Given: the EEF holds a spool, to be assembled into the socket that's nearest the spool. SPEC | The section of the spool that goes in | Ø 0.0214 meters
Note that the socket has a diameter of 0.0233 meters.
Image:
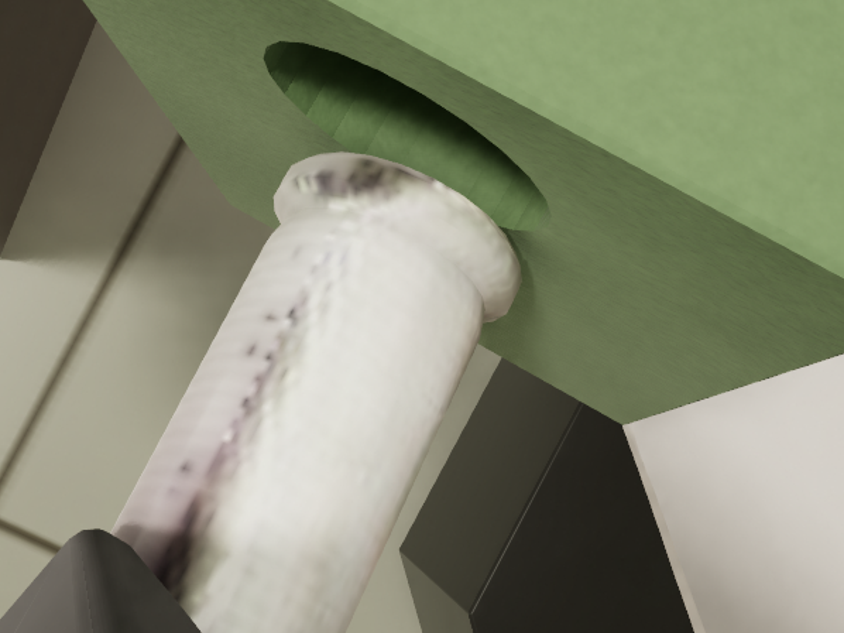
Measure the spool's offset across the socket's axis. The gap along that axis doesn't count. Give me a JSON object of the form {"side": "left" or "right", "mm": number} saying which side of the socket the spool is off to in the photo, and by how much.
{"side": "right", "mm": 3.2}
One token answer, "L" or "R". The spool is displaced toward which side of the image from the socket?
R
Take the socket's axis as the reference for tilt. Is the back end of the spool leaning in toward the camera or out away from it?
toward
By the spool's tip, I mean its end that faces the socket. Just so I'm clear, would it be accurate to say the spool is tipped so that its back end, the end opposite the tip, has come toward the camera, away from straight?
Yes
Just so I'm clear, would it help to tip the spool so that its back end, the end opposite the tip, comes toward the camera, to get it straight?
No
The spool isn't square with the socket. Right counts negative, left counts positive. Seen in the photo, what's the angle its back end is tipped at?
-4°
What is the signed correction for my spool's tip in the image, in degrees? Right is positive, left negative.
4°
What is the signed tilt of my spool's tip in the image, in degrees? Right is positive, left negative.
-4°
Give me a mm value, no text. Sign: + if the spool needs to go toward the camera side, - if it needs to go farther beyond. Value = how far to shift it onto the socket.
13.3
